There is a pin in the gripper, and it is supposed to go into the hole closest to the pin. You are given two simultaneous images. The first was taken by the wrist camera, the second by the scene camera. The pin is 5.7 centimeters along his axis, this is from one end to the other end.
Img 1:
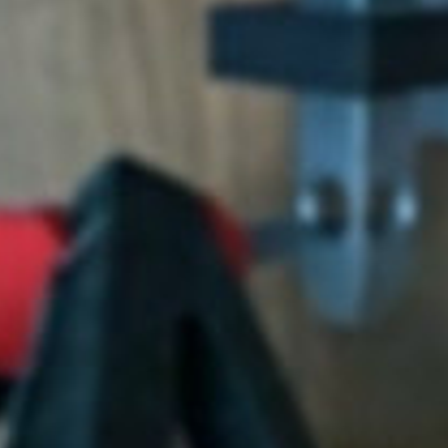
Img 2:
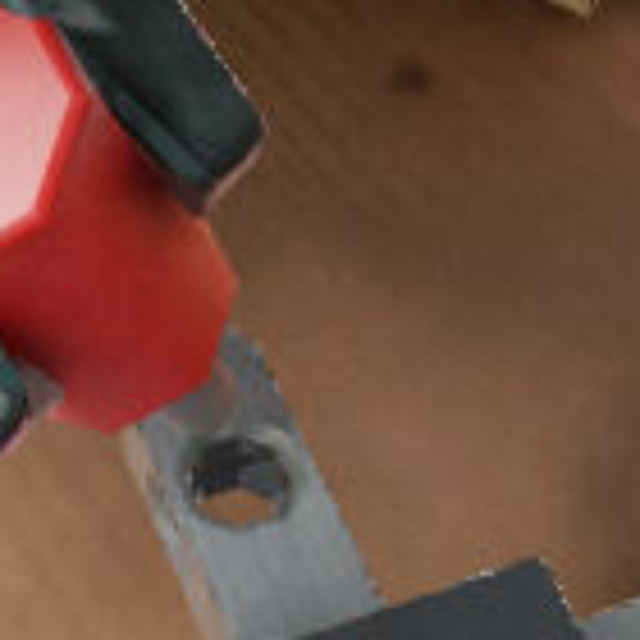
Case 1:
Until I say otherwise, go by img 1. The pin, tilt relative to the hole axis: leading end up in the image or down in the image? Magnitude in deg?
Down, 1°
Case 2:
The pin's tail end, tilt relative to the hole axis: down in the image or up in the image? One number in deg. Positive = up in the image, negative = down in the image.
1
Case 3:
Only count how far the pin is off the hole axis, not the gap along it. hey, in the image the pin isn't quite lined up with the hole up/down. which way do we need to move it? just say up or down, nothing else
up
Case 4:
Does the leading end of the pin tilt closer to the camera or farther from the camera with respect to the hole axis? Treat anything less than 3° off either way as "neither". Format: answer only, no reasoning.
Farther
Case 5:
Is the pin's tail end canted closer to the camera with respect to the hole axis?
Yes
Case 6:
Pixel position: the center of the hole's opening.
[327, 207]
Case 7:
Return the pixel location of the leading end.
[304, 235]
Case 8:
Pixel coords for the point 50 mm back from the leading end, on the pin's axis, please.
[56, 285]
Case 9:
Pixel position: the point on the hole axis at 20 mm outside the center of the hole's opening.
[206, 234]
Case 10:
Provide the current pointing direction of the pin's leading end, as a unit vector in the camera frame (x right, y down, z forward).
[0.53, 0.02, 0.85]
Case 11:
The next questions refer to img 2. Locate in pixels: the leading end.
[217, 416]
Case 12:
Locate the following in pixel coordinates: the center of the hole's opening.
[239, 474]
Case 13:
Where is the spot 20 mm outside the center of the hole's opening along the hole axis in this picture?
[247, 334]
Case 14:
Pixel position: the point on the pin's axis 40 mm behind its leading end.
[39, 239]
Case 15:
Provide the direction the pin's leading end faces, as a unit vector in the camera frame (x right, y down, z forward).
[0.39, 0.27, 0.88]
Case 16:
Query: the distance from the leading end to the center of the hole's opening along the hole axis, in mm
4.7 mm
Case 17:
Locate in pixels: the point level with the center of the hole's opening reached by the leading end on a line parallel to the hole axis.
[216, 447]
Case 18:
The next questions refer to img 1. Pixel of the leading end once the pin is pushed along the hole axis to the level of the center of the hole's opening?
[330, 228]
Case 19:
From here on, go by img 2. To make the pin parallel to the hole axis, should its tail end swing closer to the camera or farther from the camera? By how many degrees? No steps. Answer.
Farther, 15°
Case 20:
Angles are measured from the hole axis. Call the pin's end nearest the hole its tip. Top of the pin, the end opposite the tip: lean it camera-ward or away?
Away
